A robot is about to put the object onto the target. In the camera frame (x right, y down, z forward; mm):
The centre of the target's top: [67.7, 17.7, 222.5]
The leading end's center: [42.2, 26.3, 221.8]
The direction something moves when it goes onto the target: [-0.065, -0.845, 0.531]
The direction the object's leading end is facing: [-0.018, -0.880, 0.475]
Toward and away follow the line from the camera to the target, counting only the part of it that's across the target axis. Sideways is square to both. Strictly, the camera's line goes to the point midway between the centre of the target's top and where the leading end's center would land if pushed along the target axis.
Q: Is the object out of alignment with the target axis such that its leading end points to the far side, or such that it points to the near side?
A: Near side

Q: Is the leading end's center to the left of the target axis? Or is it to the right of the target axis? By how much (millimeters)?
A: Left, 26 mm

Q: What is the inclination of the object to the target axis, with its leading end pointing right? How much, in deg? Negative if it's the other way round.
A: 3.7
